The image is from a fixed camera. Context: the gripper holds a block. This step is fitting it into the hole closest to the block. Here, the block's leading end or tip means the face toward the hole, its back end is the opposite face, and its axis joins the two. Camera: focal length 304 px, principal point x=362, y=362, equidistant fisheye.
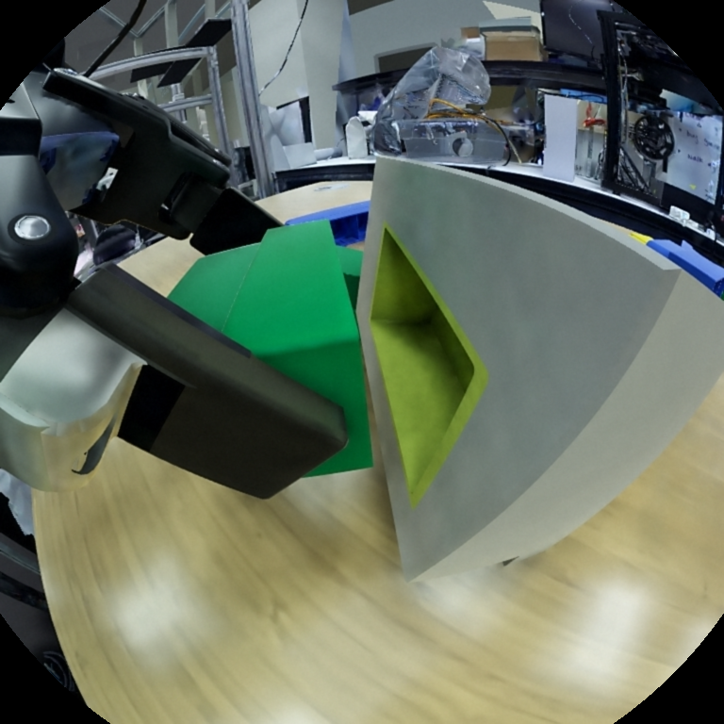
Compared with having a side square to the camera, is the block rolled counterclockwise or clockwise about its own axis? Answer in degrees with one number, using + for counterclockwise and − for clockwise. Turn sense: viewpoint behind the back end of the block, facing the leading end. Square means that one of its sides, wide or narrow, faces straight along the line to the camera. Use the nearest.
-31

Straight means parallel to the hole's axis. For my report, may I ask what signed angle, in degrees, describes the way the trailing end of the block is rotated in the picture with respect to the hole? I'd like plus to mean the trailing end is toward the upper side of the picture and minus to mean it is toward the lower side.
-11°

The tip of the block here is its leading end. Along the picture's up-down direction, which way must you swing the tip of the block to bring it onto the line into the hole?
Downward

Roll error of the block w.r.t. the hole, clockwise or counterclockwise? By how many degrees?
1° counterclockwise

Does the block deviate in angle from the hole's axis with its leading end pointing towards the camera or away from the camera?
Towards

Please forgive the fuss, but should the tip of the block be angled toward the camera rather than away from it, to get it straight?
No

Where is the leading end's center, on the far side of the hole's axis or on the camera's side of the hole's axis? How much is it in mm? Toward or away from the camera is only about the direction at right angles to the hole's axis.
2 mm to the camera's side

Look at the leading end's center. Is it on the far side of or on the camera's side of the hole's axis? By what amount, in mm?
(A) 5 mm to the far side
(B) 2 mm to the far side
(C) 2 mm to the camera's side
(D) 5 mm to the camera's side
C

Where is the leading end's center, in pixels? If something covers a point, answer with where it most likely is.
x=345, y=313

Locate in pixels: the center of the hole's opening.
x=398, y=333

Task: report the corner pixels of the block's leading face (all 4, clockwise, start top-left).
x=328, y=218, x=359, y=334, x=373, y=469, x=340, y=306

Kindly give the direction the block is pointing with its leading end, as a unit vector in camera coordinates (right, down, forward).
[0.98, -0.16, 0.06]

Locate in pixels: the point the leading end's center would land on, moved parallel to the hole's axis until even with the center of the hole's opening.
x=400, y=315

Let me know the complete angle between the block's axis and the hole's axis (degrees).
12
